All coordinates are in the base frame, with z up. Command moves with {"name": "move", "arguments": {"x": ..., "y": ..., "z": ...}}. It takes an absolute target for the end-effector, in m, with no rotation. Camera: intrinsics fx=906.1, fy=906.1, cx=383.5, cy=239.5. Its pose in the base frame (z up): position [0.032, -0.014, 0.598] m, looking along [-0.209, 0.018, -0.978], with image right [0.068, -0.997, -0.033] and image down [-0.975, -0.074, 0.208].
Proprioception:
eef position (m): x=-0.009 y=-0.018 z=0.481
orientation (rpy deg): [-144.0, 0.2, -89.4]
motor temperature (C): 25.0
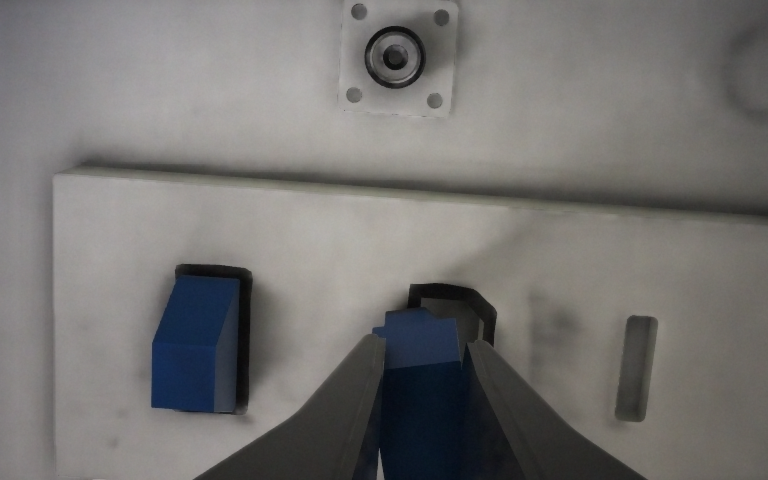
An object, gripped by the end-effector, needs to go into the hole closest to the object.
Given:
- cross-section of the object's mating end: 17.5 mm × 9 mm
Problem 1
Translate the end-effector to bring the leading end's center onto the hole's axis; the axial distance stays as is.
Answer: {"name": "move", "arguments": {"x": -0.009, "y": -0.022, "z": 0.481}}
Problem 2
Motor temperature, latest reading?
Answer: 25.0 C
